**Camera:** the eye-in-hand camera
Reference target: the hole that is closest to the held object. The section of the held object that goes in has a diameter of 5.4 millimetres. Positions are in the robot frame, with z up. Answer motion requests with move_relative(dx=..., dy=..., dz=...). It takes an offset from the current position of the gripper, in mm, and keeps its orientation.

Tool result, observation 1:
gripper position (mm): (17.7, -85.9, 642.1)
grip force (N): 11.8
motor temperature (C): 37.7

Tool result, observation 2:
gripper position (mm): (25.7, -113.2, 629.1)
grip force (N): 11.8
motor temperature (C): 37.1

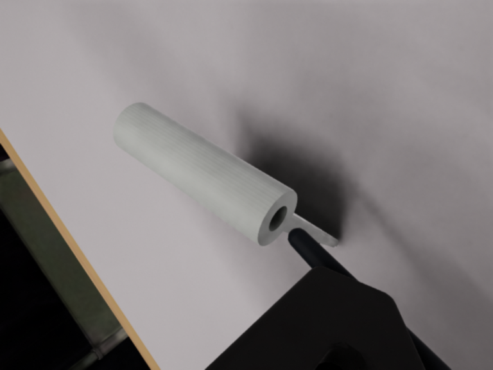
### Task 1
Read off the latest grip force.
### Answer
11.8 N

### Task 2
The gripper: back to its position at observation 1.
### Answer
move_relative(dx=-8.0, dy=27.3, dz=13.0)
